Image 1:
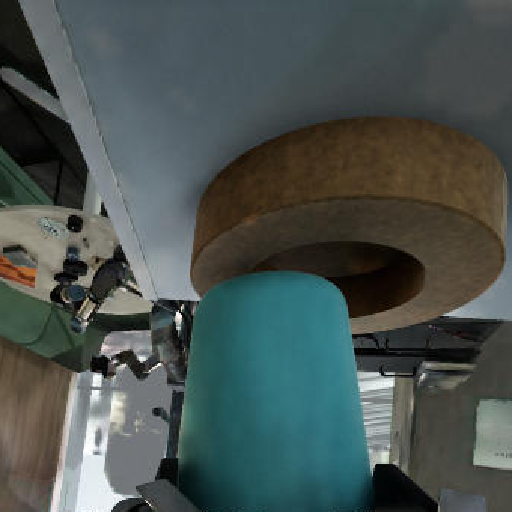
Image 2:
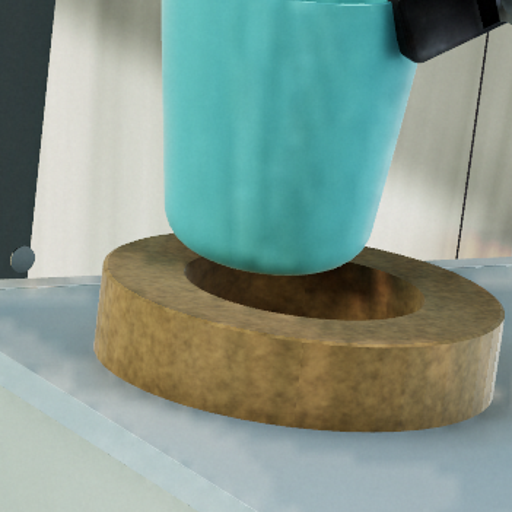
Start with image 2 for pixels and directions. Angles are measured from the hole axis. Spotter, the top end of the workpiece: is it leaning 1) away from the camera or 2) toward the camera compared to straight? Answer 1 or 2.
2

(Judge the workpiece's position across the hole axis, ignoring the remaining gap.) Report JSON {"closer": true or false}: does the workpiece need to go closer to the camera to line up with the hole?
{"closer": true}

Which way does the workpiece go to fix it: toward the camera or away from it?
Toward the camera, 20.6 mm.

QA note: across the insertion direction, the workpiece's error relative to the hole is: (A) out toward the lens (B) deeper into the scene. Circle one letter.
B

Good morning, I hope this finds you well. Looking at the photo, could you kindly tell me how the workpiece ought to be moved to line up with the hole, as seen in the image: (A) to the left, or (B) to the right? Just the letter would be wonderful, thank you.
B

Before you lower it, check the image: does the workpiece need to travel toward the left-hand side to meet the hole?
No

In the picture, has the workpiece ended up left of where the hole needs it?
Yes
